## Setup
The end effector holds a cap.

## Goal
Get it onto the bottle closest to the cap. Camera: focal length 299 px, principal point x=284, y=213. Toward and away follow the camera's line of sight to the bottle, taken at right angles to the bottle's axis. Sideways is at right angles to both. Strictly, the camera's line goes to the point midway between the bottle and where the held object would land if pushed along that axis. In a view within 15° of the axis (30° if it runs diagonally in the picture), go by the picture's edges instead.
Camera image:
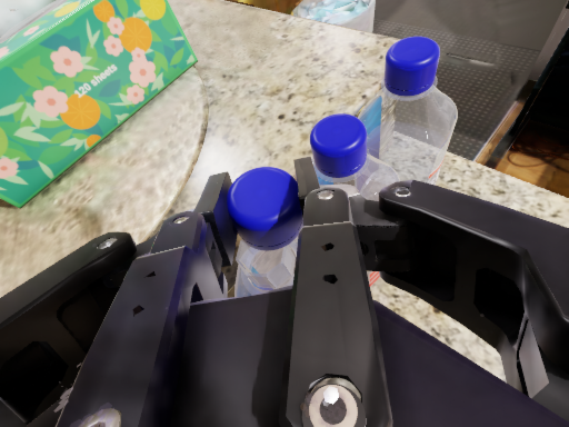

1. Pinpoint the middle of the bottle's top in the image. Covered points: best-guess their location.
x=261, y=251
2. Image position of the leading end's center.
x=269, y=220
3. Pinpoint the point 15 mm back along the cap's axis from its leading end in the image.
x=264, y=200
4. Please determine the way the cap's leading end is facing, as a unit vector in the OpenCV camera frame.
[0.11, 0.52, 0.85]
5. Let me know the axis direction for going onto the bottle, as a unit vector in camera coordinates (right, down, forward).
[0.23, 0.50, 0.84]
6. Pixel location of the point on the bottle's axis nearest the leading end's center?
x=256, y=244
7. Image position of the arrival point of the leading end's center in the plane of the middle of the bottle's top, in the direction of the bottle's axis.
x=274, y=227
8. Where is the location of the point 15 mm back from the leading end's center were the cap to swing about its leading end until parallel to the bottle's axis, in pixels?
x=259, y=201
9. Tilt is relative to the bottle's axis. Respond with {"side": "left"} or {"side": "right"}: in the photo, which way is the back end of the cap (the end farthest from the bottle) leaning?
{"side": "right"}
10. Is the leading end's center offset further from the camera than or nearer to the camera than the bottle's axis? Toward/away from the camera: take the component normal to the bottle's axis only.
further
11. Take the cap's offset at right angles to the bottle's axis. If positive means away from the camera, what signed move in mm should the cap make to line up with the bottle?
-6.6 mm
